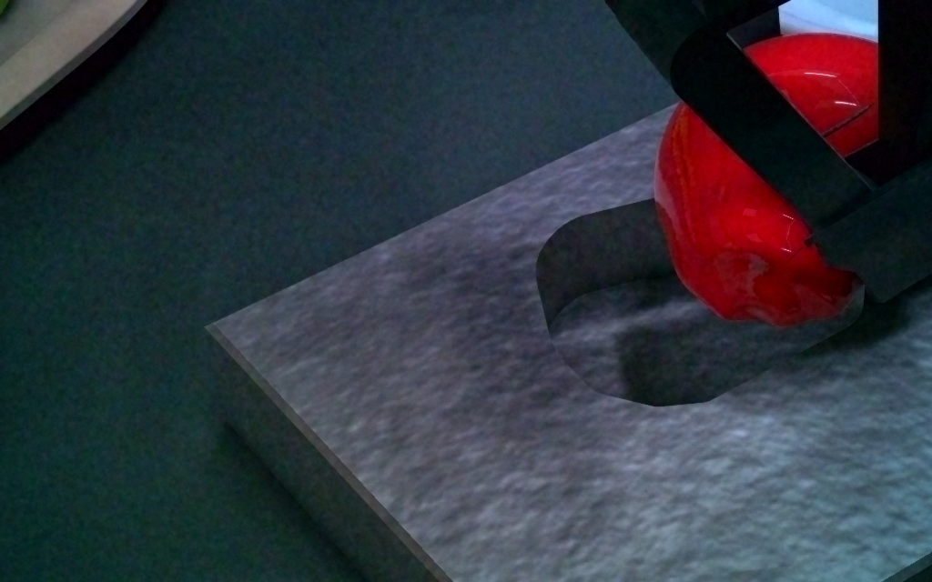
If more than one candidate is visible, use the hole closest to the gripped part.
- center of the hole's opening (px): [696, 288]
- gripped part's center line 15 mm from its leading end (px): [804, 138]
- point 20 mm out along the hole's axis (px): [691, 190]
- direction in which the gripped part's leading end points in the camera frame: [0.23, 0.76, 0.61]
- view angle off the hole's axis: 50°
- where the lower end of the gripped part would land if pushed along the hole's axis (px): [818, 260]
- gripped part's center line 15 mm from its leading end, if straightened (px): [817, 137]
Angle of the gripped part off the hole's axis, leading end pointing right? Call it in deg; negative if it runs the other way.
+7
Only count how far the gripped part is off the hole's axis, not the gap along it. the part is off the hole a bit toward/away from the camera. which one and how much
away, 6 mm
